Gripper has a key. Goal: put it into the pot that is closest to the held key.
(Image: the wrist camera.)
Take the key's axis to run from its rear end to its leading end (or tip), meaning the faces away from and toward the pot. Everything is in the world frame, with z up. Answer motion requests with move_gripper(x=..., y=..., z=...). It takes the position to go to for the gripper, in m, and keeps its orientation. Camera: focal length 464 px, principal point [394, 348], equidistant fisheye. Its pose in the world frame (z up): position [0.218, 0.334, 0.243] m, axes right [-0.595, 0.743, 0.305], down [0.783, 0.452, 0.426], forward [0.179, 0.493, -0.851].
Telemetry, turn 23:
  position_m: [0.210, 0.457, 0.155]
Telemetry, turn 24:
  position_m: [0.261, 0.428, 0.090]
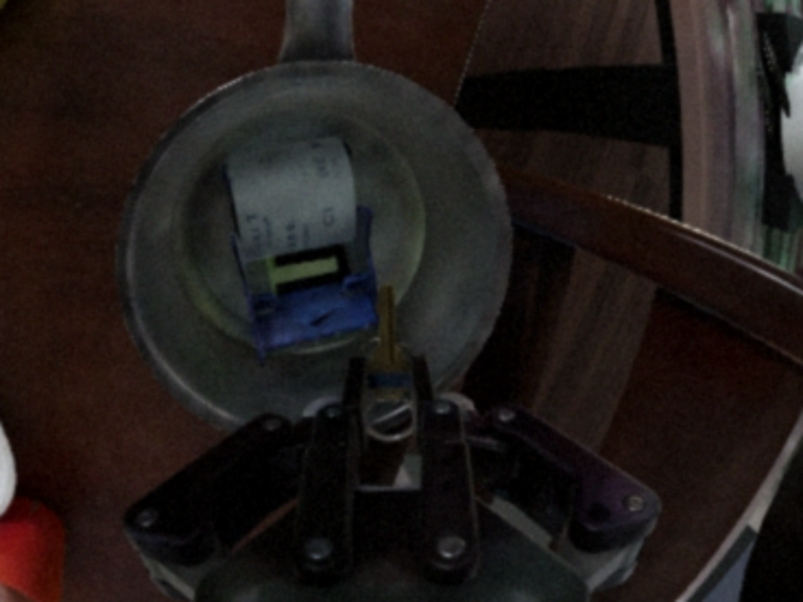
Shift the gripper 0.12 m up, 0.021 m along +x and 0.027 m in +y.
move_gripper(x=0.282, y=0.455, z=0.210)

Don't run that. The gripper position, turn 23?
[0.210, 0.457, 0.155]

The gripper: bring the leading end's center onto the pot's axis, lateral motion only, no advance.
move_gripper(x=0.236, y=0.381, z=0.090)
